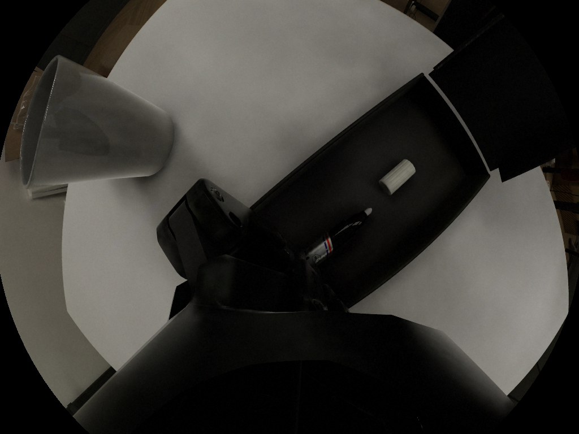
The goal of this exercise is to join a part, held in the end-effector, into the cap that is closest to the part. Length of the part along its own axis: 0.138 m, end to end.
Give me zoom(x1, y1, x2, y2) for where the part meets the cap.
zoom(320, 150, 420, 250)
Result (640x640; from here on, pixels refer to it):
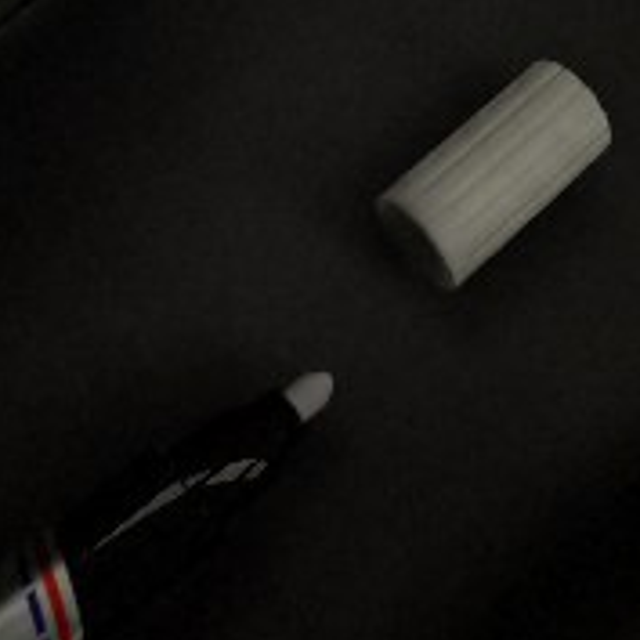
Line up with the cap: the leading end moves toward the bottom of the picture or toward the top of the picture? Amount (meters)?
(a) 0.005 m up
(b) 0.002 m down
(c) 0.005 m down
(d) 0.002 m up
a
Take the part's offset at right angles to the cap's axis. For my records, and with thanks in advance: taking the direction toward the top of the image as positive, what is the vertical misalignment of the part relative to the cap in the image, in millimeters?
-5 mm
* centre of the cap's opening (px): (413, 246)
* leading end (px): (331, 375)
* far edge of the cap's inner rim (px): (403, 255)
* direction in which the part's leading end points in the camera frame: [0.75, -0.63, -0.18]
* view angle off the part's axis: 81°
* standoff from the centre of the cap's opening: 0.017 m
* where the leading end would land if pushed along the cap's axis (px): (438, 282)
